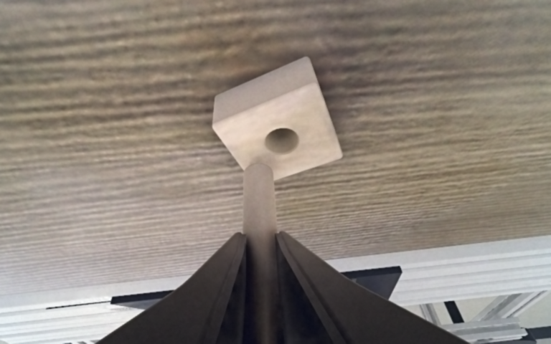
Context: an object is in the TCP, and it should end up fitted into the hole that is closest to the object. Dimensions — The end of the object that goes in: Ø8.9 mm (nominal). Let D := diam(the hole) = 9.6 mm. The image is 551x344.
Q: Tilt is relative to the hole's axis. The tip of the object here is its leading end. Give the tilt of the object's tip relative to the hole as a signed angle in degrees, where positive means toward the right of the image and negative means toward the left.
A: +1.9°

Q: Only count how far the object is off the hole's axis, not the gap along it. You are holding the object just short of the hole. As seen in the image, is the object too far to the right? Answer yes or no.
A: No

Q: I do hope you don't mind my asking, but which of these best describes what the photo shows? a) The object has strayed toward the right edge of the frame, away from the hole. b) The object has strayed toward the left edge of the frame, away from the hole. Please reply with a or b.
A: b

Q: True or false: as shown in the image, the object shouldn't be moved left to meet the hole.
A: True

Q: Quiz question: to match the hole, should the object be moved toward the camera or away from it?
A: Toward it
